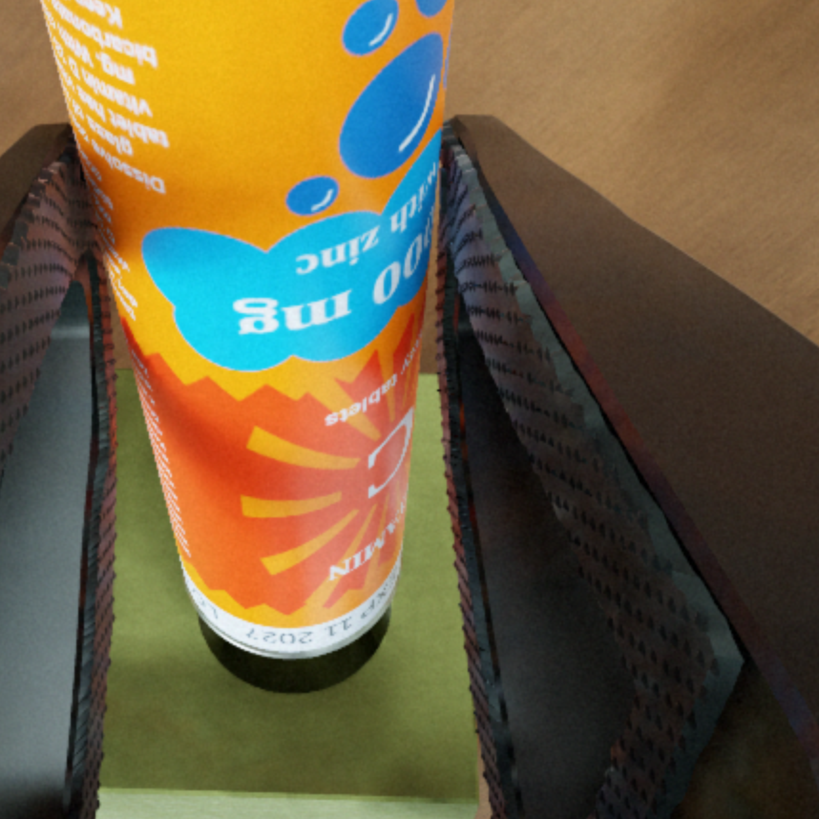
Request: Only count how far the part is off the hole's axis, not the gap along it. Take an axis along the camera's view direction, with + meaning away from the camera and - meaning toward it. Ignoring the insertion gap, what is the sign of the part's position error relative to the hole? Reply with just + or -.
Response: -
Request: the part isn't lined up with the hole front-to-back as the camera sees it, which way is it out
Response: forward, toward the camera
